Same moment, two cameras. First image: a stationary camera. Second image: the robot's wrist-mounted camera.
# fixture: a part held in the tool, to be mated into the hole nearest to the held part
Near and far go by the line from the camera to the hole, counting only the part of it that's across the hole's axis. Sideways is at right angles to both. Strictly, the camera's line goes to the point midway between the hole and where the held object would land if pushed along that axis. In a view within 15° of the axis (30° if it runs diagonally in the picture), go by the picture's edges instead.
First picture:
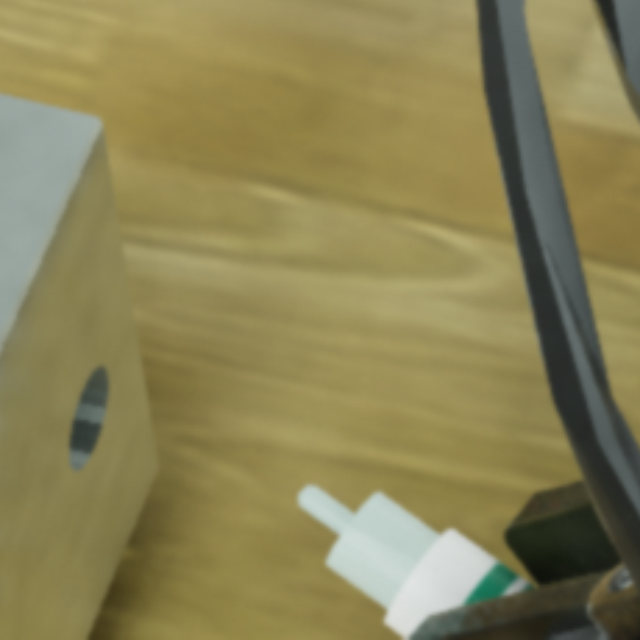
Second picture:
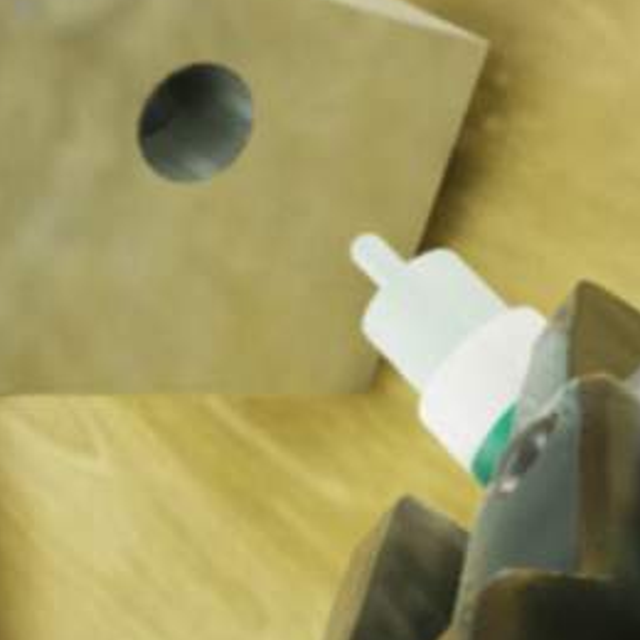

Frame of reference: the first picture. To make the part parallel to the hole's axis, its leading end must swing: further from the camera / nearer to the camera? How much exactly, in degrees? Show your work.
If it were straight, the part would be seen about 77° from end-on
It's seen about 81° from end-on
Its rear end leans 81 - 77 = 4° further from the camera, so its leading end points nearer to the camera
So: 4 degrees further
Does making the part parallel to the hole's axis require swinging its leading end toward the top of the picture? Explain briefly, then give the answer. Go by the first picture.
Leading end at [300, 491]
20 mm back along its center line: [433, 586]
If it were straight, that would be at [456, 532]
The difference has a component of 58.7 px toward the bottom of the picture
At about 8.27 px/mm, that's 58.7 / 8.27 = 7.1 mm
Its rear end leans asin(7.1 / 20) = 21° that way, so its leading end points toward the top of the picture
So: No
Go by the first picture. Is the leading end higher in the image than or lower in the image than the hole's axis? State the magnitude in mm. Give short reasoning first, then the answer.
Leading end at [300, 491], hole at [89, 418]
Gap along the axis ≈ 28.1 mm
Pushed straight in, it lands at [86, 434]
Its miss has a component of 16.4 px toward the bottom of the picture
Scale that way ≈ 8.05 px/mm
Offset = 16.4 / 8.05 = 2.0 mm
So: 2.0 mm lower
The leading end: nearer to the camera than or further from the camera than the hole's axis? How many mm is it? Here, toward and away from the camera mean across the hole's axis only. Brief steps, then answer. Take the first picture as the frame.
The first picture: leading end at [300, 491], hole at [89, 418]
The second picture: leading end at [357, 239], hole at [197, 123]
Let g be the gap along the axis, d the offset away from the first picture's camera, and s the offset downward in the first picture
s ≈ 2.0 mm
In the first picture it looks 27.3 mm out along the axis: 0.96 g + 0.27 d = 27.3
In the second picture it looks 0.6 mm across the axis (down is positive): -0.78 d + 0.63 s = 0.6
Solving: g = 28.2 mm, d = 0.8 mm
So: 0.8 mm further
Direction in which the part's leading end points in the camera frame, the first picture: [-0.79, -0.56, 0.26]
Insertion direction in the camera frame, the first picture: [-0.93, -0.22, 0.31]
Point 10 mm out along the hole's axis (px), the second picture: [246, 156]
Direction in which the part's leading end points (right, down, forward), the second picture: [-0.68, -0.64, 0.35]
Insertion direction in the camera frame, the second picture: [-0.68, -0.39, 0.62]
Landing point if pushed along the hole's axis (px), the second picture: [208, 138]
